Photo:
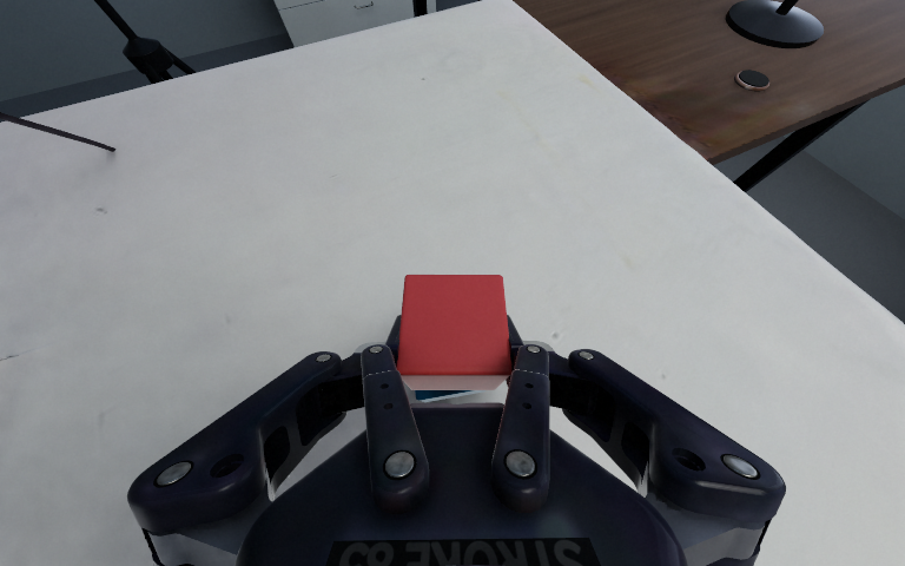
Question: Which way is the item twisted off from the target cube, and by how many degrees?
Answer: Clockwise, 9.2°
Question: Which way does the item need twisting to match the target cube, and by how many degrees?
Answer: Counterclockwise, 9.2°
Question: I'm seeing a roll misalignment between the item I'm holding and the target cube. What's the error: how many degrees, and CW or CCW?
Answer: 9.2° CW
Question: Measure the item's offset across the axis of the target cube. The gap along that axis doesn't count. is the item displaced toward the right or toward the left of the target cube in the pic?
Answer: toward the right
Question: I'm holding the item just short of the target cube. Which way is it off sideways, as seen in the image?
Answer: Right.
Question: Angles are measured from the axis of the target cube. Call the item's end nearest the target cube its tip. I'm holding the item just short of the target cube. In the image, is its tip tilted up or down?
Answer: Down
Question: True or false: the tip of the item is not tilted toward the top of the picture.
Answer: True
